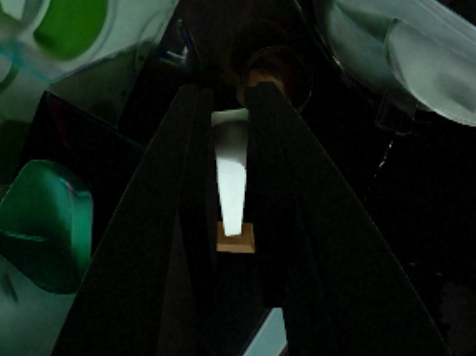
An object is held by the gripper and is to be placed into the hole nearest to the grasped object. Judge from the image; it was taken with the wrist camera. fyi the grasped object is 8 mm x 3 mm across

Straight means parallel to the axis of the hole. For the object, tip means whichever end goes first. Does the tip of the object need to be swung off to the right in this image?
Yes.

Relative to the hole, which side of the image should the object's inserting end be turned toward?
Right

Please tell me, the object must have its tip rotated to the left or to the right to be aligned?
To the right.

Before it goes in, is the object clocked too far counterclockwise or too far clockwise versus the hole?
counterclockwise
